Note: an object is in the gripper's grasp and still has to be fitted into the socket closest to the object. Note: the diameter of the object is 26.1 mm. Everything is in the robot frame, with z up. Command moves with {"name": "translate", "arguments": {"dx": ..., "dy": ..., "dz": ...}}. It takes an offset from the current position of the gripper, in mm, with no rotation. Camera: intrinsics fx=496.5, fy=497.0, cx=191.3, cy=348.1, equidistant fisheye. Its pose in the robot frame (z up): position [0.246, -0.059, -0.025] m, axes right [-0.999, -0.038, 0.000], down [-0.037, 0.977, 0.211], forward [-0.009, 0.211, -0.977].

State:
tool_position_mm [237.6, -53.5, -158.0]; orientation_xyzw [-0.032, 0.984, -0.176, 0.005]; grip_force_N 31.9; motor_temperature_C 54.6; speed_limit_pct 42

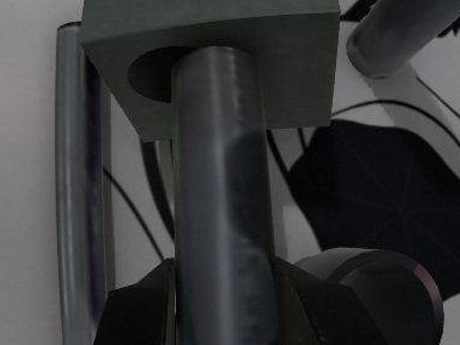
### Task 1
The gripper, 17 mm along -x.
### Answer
{"name": "translate", "arguments": {"dx": -17.0, "dy": 0.0, "dz": 0.0}}
